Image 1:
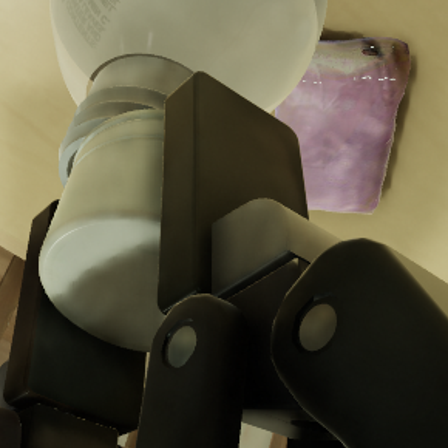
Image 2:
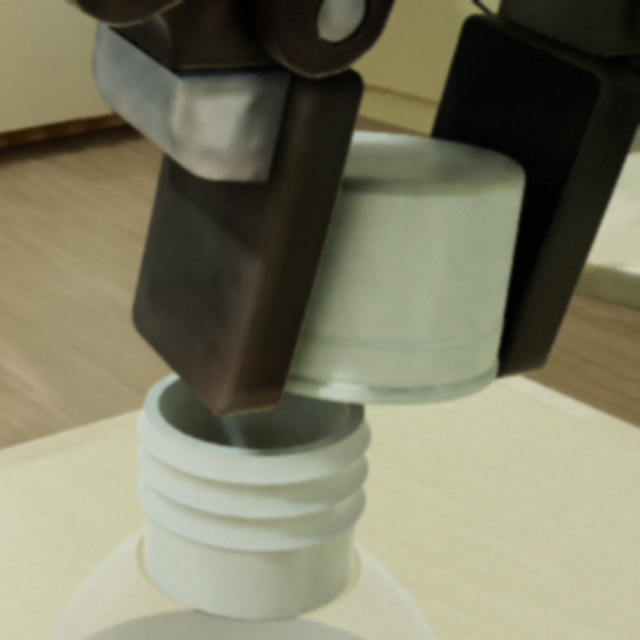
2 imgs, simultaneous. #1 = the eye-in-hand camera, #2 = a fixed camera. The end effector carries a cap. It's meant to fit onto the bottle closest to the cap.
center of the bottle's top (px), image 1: [125, 184]
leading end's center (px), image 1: [167, 186]
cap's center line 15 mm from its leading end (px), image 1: [150, 251]
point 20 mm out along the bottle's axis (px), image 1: [94, 273]
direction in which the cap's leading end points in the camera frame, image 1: [0.23, -0.60, 0.76]
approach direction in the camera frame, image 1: [0.26, -0.68, 0.69]
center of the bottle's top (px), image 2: [252, 404]
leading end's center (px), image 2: [347, 354]
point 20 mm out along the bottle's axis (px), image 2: [258, 241]
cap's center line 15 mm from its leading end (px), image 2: [364, 227]
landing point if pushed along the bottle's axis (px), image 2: [344, 393]
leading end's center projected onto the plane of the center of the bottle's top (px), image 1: [173, 165]
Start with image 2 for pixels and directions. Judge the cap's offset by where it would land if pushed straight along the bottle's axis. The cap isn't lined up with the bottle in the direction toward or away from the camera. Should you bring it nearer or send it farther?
Nearer
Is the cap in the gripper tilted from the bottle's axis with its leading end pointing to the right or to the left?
left
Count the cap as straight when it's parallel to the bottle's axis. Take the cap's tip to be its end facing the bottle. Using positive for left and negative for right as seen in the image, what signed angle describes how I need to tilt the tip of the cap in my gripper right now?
-4°
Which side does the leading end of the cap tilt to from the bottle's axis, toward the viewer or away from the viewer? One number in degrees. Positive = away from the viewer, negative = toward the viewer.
-5
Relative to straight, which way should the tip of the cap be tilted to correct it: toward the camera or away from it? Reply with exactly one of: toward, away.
away
